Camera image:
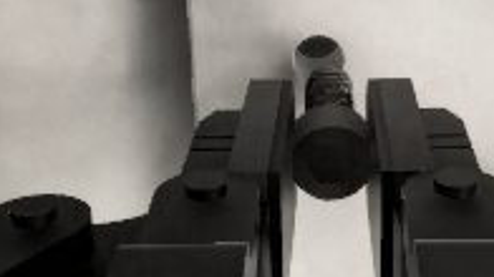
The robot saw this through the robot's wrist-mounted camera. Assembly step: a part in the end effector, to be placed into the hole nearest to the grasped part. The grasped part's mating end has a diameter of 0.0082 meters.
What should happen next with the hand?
Tilt the part's rear end 3.0° nearer to the camera, pivoting on its leading end. Move the part 1.5 mm to the left and 3.1 mm nearer to the camera. Then guide it straight in.
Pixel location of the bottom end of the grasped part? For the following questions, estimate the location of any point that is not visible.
(329, 87)
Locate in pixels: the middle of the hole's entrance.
(318, 60)
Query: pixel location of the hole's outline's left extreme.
(293, 62)
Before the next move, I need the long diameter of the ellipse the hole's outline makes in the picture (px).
51
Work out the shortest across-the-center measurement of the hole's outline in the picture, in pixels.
47
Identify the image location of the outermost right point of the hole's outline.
(343, 58)
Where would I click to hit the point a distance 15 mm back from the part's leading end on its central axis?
(330, 125)
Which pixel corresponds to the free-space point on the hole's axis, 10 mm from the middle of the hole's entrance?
(319, 79)
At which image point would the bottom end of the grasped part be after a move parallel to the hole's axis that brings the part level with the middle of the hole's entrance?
(327, 75)
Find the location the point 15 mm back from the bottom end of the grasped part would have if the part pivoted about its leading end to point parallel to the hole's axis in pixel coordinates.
(332, 120)
